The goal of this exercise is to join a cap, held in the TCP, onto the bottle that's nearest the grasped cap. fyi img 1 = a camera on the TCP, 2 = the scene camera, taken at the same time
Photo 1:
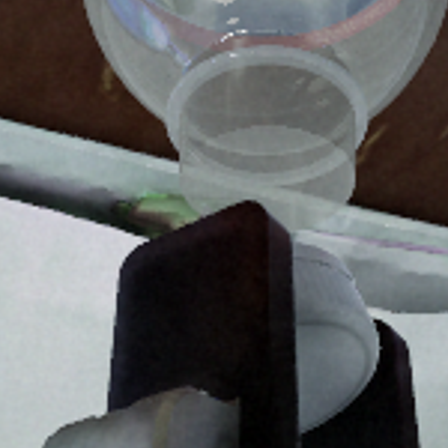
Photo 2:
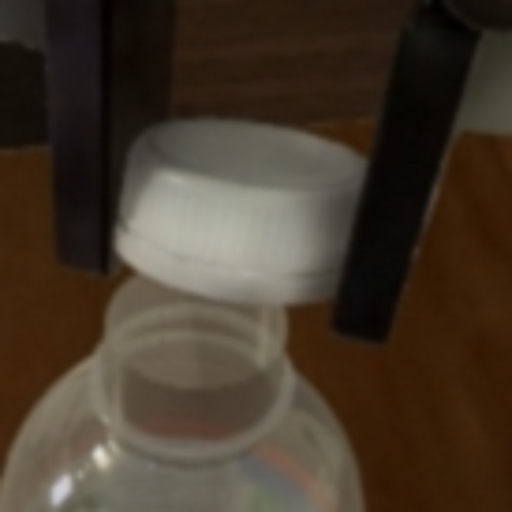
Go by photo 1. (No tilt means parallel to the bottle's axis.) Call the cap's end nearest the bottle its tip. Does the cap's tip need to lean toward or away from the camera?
It needs to lean toward the camera.
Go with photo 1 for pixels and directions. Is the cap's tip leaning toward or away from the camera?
It's leaning away from the camera.
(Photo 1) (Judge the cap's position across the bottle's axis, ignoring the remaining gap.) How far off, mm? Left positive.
1.8 mm
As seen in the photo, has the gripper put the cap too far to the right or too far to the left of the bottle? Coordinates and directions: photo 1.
It has put it too far to the left.
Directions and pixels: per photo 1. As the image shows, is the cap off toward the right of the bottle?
No
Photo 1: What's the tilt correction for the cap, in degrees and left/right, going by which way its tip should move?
18° right
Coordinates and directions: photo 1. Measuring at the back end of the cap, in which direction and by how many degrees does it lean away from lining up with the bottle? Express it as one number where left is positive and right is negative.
-18°
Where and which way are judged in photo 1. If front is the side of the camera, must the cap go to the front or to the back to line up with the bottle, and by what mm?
To the front, 7.4 mm.
